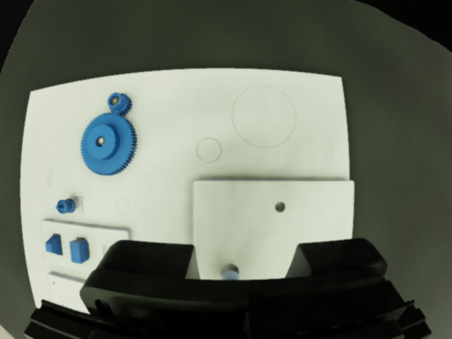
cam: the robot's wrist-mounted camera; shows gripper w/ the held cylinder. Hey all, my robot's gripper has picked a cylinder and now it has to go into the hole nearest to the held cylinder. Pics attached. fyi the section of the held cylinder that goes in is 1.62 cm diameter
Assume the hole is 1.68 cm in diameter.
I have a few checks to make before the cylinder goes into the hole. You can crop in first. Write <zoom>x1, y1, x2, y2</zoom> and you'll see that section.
<zoom>190, 230, 290, 330</zoom>
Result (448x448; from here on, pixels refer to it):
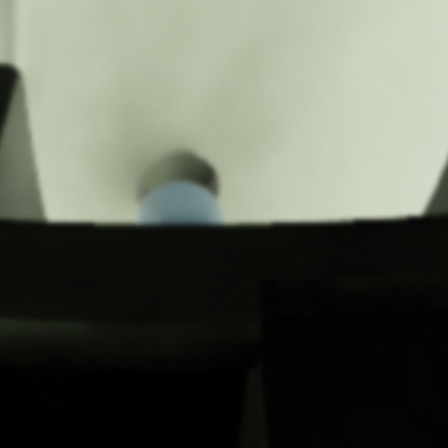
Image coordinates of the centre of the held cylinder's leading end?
(179, 221)
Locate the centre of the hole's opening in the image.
(176, 188)
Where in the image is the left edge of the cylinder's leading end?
(135, 222)
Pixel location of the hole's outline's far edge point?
(178, 226)
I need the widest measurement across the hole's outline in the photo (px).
84 px
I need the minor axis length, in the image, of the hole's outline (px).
75 px
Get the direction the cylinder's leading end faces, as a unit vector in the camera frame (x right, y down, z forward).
[0.00, 0.19, 0.98]
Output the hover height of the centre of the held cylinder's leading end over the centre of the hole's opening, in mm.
16.6 mm
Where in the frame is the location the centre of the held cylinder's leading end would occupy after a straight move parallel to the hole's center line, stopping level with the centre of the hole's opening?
(178, 187)
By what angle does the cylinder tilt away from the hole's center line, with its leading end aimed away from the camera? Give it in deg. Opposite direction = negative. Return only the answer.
8
